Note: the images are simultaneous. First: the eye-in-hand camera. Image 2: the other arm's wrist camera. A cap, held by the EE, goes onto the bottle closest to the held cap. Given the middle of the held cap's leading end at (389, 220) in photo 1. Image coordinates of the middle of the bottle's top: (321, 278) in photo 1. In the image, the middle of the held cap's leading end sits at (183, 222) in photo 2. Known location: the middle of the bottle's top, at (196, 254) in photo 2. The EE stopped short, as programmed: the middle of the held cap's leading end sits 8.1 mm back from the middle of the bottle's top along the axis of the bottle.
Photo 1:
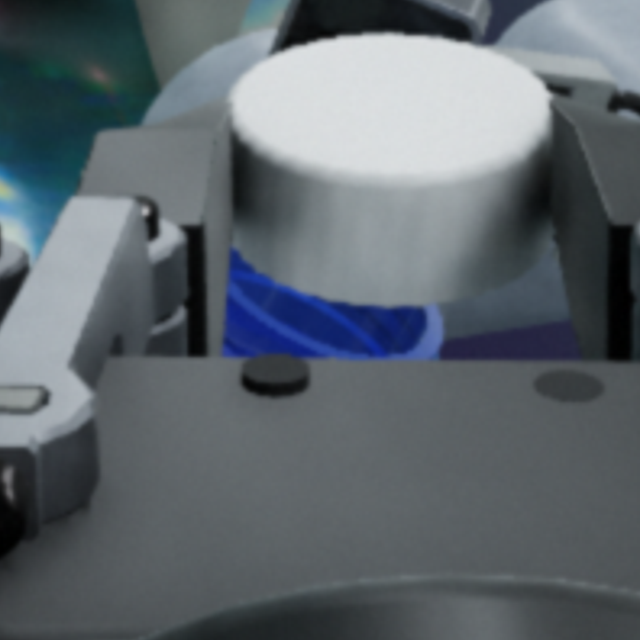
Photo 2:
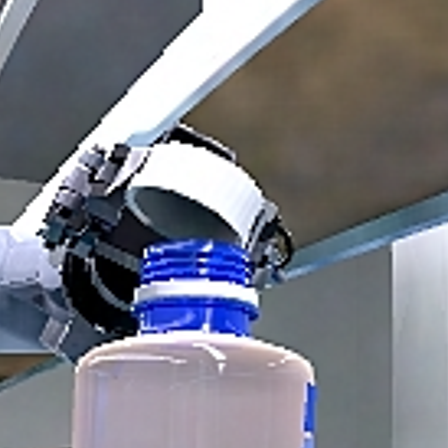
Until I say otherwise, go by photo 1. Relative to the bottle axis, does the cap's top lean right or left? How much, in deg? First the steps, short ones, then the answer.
Leading end at (389, 220)
10 mm back along its center line: (389, 140)
If it were straight, that would be at (426, 147)
The difference has a component of 35.8 px left
At about 9.11 px/mm, that's 35.8 / 9.11 = 3.9 mm
Its top leans asin(3.9 / 10) = 23° that way, so its leading end points right
So: Left, 23°

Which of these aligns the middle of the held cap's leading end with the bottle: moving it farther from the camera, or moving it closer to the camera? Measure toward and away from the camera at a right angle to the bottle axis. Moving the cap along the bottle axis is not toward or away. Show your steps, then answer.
Leading end at (389, 220), bottle at (321, 278)
Gap along the axis ≈ 8.1 mm
Pushed straight on, it lands at (360, 278)
Its miss has a component of 18.3 px farther from the camera
Scale that way ≈ 4.21 px/mm
Offset = 18.3 / 4.21 = 4.3 mm
So: Closer
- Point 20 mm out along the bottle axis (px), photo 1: (395, 132)
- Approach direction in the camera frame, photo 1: [-0.39, 0.87, 0.31]
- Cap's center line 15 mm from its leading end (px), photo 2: (205, 179)
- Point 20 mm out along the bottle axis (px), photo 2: (198, 188)
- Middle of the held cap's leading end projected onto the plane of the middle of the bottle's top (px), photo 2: (182, 249)
